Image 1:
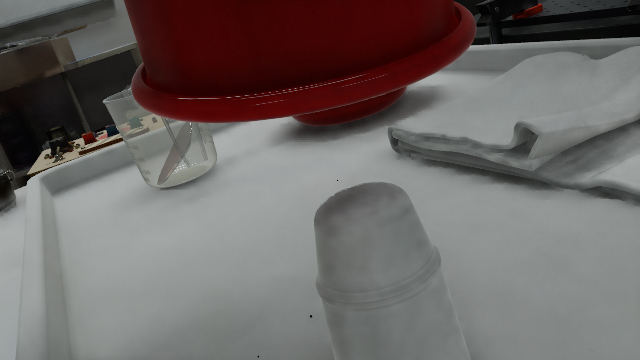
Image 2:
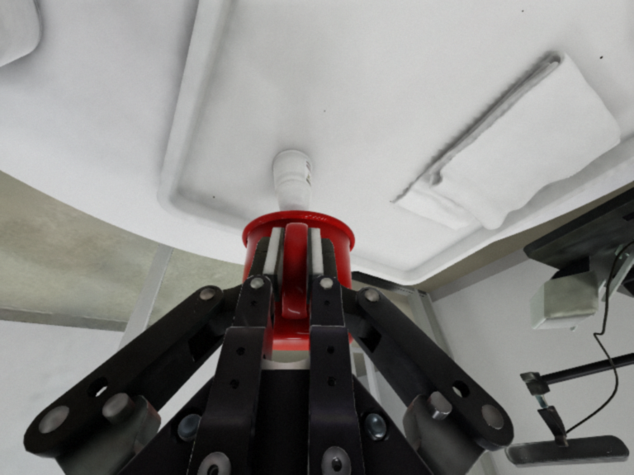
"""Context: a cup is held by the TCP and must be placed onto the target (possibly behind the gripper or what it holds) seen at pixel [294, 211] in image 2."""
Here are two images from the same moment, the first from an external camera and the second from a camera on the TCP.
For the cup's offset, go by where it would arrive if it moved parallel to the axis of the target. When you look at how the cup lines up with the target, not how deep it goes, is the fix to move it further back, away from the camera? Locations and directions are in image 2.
Yes

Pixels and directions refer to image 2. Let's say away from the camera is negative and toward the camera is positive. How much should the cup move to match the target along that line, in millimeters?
-7 mm

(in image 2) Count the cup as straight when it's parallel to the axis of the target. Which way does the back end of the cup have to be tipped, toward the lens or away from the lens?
Toward the lens

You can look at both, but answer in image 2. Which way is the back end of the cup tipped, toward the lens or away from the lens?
Away from the lens

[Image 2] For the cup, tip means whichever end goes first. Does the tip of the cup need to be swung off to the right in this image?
No.

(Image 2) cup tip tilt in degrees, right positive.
4

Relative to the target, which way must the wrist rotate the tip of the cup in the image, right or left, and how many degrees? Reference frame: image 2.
Left, 4 degrees

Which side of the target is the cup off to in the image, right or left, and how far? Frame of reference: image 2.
Right, 3 mm

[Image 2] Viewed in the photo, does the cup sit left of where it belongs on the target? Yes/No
No
